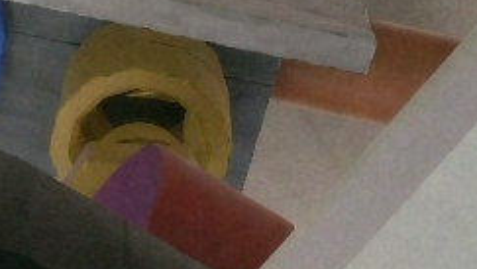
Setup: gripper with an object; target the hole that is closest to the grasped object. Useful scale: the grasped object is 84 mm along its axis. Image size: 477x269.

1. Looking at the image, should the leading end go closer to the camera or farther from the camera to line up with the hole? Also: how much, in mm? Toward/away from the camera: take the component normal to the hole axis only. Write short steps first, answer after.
Leading end at (139, 161), hole at (139, 151)
Gap along the axis ≈ 4.7 mm
Pushed straight in, it lands at (140, 148)
Its miss has a component of 2.8 px closer to the camera
Scale that way ≈ 5.43 px/mm
Offset = 2.8 / 5.43 = 0.5 mm
So: Farther, 0.5 mm
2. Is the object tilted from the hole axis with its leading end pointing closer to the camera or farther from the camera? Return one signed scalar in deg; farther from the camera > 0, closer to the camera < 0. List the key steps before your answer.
Leading end at (139, 161)
20 mm back along its center line: (135, 215)
If it were straight, that would be at (135, 226)
The difference has a component of 10.7 px closer to the camera
At about 5.92 px/mm, that's 10.7 / 5.92 = 1.8 mm
Its back end leans asin(1.8 / 20) = 5° that way, so its leading end points farther from the camera
So: +5
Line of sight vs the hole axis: 28 deg
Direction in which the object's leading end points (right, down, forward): [0.10, -0.36, 0.93]
